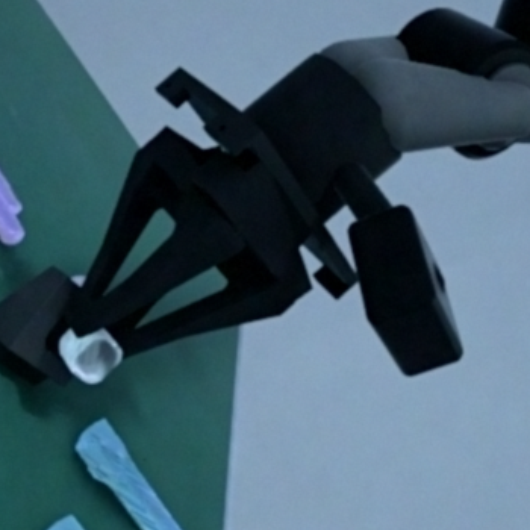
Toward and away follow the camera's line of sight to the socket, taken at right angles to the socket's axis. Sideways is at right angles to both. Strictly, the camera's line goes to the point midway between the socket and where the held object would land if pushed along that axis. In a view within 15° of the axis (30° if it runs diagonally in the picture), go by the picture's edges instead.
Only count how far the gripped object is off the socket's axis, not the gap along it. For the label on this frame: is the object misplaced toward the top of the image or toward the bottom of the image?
Top
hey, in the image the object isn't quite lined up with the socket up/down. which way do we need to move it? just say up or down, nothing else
down
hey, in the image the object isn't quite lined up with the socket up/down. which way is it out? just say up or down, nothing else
up
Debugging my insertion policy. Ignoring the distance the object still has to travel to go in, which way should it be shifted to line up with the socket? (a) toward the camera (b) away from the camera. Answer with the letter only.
b
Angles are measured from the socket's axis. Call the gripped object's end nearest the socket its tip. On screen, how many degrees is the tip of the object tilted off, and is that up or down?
10°, up
